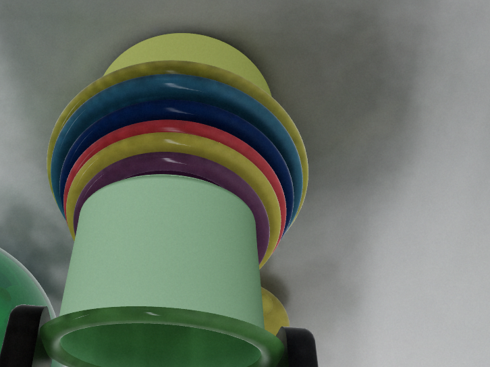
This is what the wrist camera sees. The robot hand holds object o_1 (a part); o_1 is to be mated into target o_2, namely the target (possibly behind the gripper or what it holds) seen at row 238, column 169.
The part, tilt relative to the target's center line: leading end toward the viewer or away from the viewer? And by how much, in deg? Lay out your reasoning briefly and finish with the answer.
Leading end at (167, 216)
30 mm back along its center line: (160, 329)
If it were straight, that would be at (155, 306)
The difference has a component of 29.2 px away from the viewer
At about 2.87 px/mm, that's 29.2 / 2.87 = 10.2 mm
Its tail end leans asin(10.2 / 30) = 20° that way, so its leading end points toward the viewer
Final answer: Toward, 20°

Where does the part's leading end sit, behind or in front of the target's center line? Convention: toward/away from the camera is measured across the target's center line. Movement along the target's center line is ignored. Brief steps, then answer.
Leading end at (167, 216), target at (169, 238)
Gap along the axis ≈ 13.5 mm
Pushed straight in, it lands at (171, 185)
Its miss has a component of 52.9 px toward the viewer
Scale that way ≈ 2.65 px/mm
Offset = 52.9 / 2.65 = 20.0 mm
Final answer: In front

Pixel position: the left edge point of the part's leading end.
(85, 210)

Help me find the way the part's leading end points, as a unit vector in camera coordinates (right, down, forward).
[0.06, -0.86, 0.51]
